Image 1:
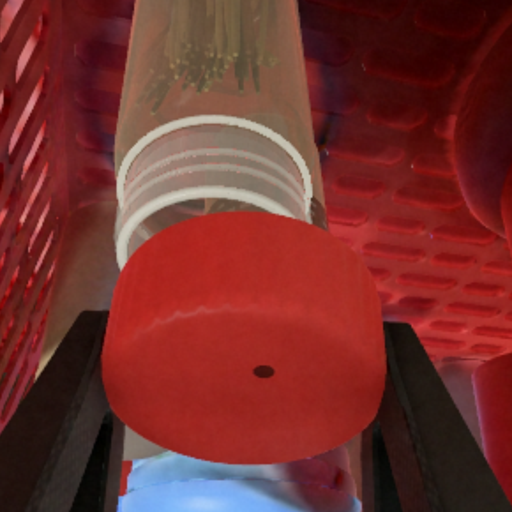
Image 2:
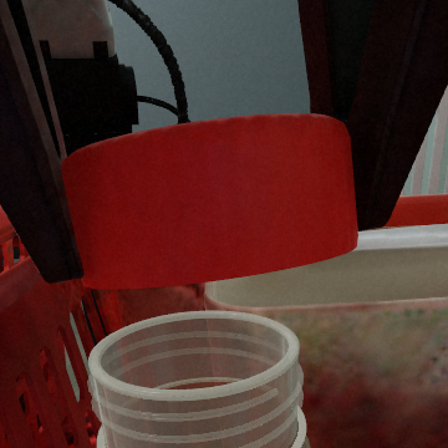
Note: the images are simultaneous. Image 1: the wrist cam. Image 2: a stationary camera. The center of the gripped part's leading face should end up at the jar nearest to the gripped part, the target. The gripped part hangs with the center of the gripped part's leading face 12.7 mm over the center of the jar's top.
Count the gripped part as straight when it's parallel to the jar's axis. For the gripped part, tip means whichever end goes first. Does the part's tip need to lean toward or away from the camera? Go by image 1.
It needs to lean toward the camera.
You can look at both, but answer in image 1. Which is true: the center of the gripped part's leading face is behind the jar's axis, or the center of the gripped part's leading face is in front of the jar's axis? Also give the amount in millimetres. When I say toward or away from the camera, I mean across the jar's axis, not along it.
1.9 mm in front
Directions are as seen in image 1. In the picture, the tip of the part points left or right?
right
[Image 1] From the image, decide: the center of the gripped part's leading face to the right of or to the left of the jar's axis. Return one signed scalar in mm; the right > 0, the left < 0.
5.4
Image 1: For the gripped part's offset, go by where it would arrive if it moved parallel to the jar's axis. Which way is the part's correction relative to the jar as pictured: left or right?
Left
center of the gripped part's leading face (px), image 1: (245, 316)
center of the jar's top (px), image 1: (214, 263)
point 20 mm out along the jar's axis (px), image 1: (212, 360)
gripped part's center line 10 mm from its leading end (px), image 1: (243, 364)
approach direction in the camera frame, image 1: [-0.01, -0.85, 0.52]
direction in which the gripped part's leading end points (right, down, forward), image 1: [0.04, -0.78, 0.63]
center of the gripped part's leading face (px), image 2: (219, 260)
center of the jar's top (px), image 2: (194, 343)
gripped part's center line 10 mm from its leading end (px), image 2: (210, 194)
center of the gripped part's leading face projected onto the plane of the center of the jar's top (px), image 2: (224, 335)
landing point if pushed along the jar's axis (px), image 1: (244, 256)
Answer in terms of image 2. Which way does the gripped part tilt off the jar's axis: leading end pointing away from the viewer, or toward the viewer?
toward
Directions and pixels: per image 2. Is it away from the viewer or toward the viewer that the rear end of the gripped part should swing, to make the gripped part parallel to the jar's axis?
toward
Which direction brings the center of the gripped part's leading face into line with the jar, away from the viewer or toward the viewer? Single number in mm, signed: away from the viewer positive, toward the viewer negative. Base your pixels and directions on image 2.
-2.7
